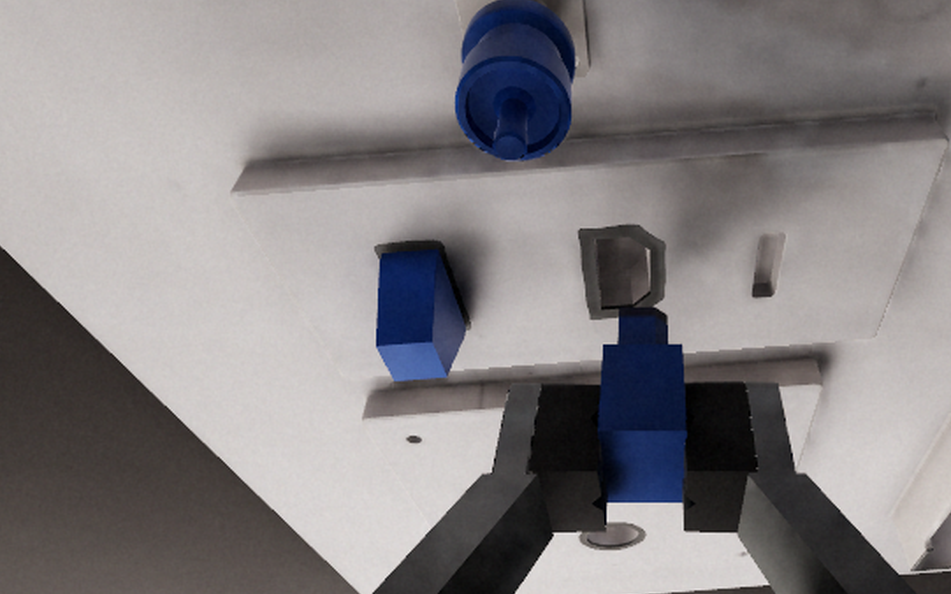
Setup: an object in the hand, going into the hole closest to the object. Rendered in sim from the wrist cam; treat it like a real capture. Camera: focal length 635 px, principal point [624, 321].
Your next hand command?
Tilt the object's rear end 5° right, pivoting on its leading end. Shift the object 2.5 mm left and 3.1 mm closer to the camera. Then slide it straight in.
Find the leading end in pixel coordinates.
[644, 339]
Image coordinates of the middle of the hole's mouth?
[624, 275]
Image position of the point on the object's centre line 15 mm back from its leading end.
[643, 409]
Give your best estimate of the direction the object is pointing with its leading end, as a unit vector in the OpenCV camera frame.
[0.03, -0.73, 0.68]
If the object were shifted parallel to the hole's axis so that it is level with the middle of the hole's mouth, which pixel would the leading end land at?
[638, 285]
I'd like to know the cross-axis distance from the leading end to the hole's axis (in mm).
4.0
